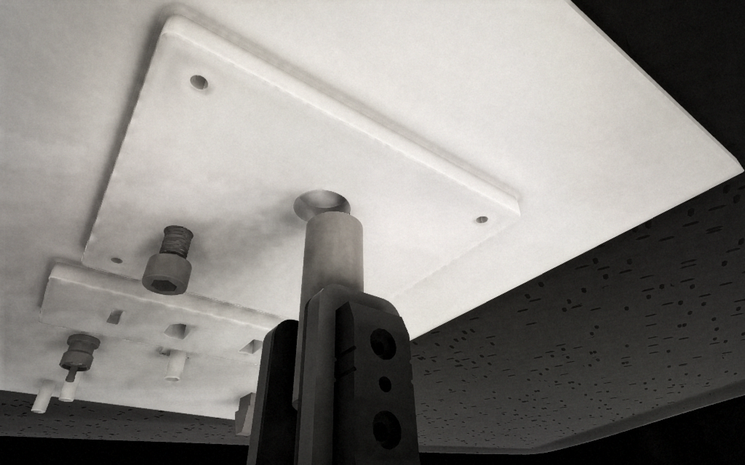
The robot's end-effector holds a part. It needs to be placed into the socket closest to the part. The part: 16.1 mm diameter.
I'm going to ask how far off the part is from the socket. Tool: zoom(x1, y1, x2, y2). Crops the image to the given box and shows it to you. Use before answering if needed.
zoom(250, 110, 430, 290)
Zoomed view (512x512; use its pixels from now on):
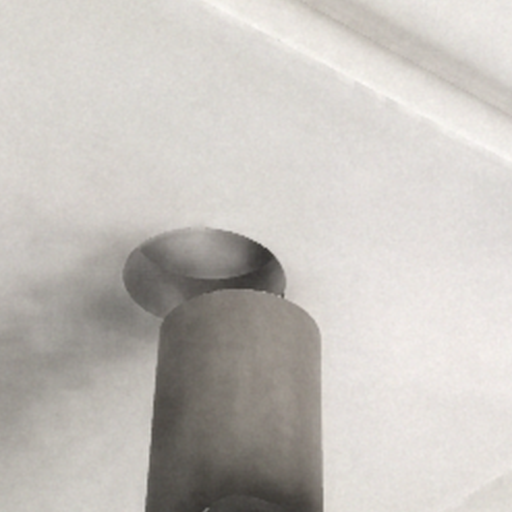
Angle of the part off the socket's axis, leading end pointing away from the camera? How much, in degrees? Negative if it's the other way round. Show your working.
If it were straight, the part would be seen about 54° from end-on
It's seen about 54° from end-on
Its rear end leans 54 - 54 = 0°
Answer: 0
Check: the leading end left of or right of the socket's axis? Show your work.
Leading end at x=240, y=335, socket at x=204, y=281
Gap along the axis ≈ 10.6 mm
Pushed straight in, it lands at x=243, y=253
Its miss has a component of 37.6 px right
Scale that way ≈ 9.46 px/mm
Offset = 37.6 / 9.46 = 4.0 mm
Answer: right
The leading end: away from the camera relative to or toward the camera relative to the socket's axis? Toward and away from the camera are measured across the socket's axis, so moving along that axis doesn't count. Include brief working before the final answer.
Leading end at x=240, y=335, socket at x=204, y=281
Gap along the axis ≈ 10.6 mm
Pushed straight in, it lands at x=243, y=253
Its miss has a component of 29.9 px toward the camera
Scale that way ≈ 5.91 px/mm
Offset = 29.9 / 5.91 = 5.1 mm
Answer: toward
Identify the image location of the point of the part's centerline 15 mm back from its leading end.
x=236, y=464
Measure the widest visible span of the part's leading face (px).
161 px
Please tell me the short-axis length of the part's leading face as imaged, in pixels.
95 px
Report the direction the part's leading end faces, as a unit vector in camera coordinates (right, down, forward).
[-0.02, -0.81, 0.58]
